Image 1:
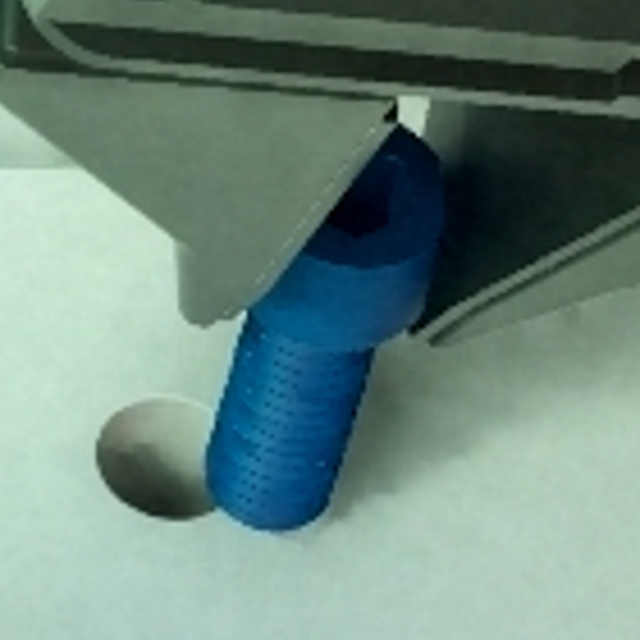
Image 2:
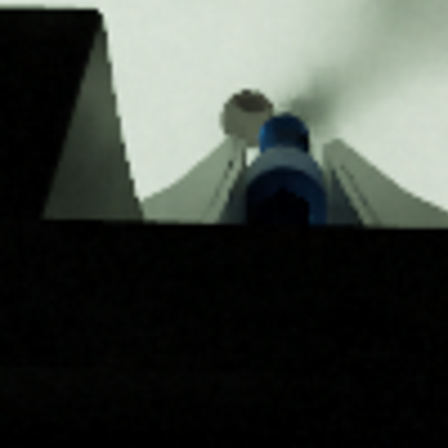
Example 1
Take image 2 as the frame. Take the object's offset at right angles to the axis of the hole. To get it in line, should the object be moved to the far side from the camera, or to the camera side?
To the camera side, 2 mm.
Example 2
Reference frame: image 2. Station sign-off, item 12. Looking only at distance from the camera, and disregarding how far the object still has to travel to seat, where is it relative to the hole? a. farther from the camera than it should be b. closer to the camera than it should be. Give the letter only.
a
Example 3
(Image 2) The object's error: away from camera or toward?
Away from the camera.
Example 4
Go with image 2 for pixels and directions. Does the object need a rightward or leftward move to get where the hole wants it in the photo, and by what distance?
Leftward, 6 mm
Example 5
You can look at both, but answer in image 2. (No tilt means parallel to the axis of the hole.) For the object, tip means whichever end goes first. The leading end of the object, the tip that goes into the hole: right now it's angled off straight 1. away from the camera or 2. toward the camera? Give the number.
1
